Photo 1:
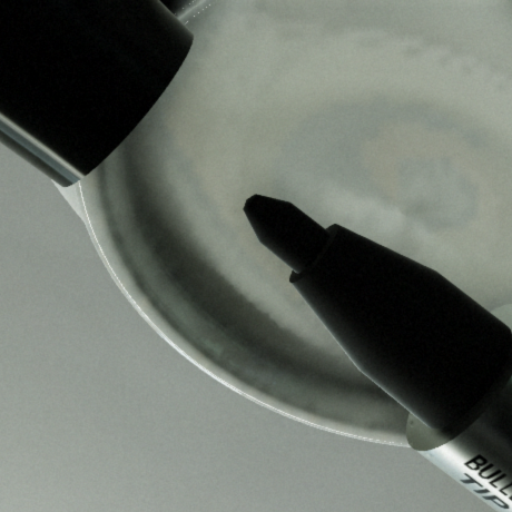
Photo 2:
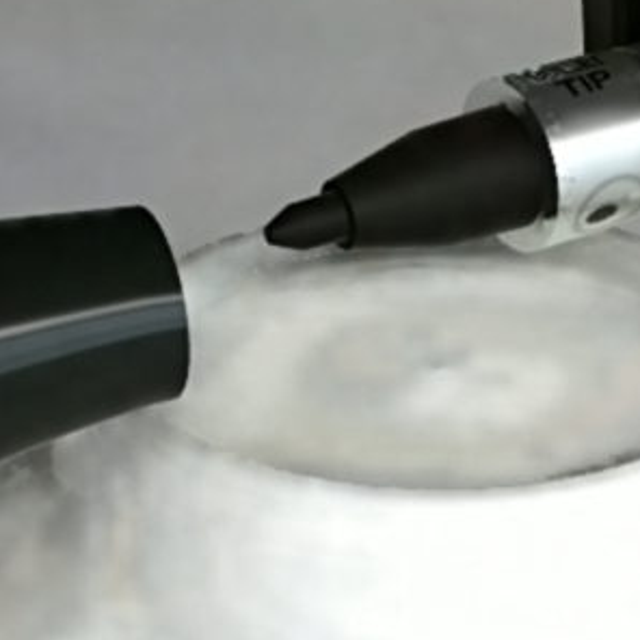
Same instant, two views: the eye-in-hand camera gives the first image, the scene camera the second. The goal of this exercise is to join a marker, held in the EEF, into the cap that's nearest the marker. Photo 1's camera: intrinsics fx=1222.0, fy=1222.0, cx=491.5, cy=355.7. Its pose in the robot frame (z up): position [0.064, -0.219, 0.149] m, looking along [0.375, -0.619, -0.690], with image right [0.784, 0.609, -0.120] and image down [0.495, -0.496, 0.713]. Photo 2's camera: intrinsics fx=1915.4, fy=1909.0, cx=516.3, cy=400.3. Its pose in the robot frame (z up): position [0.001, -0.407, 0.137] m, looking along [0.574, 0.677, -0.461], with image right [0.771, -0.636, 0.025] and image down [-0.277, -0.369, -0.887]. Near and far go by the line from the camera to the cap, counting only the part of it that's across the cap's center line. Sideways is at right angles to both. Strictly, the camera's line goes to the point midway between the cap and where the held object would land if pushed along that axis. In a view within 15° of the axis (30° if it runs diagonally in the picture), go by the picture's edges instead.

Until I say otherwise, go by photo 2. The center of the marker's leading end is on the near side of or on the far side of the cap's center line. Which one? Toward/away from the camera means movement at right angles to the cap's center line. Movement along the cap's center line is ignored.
far side

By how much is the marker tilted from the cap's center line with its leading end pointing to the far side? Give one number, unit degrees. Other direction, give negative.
-3

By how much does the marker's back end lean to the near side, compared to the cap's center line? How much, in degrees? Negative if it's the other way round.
-3

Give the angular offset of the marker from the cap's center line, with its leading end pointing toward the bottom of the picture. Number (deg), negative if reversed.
+6

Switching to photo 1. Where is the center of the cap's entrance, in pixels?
(126, 108)

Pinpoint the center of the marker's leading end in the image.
(246, 199)

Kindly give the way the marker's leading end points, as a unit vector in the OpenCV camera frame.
[-0.71, -0.58, -0.39]

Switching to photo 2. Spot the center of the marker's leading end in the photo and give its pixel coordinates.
(264, 236)

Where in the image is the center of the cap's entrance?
(154, 303)

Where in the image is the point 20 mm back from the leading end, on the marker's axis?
(471, 177)

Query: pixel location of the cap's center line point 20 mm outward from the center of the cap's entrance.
(385, 262)

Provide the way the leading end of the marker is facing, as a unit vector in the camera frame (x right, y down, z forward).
[-0.83, 0.30, -0.48]

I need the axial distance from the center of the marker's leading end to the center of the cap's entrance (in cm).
1.06

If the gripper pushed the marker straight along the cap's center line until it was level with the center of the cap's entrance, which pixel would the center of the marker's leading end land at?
(139, 257)

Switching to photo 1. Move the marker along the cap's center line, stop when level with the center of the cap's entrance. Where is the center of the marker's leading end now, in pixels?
(137, 109)

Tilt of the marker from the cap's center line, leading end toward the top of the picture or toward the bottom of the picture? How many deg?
1° down
